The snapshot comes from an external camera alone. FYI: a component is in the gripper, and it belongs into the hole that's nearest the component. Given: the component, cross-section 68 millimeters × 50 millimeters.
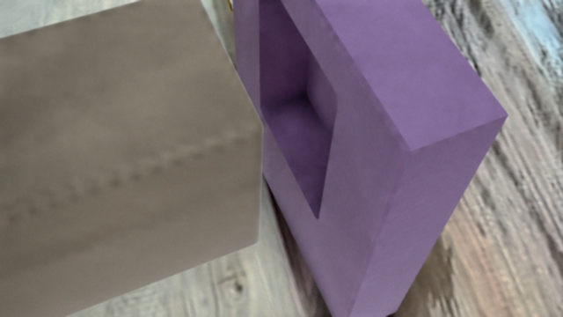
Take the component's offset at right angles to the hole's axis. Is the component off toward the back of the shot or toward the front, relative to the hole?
Toward the front
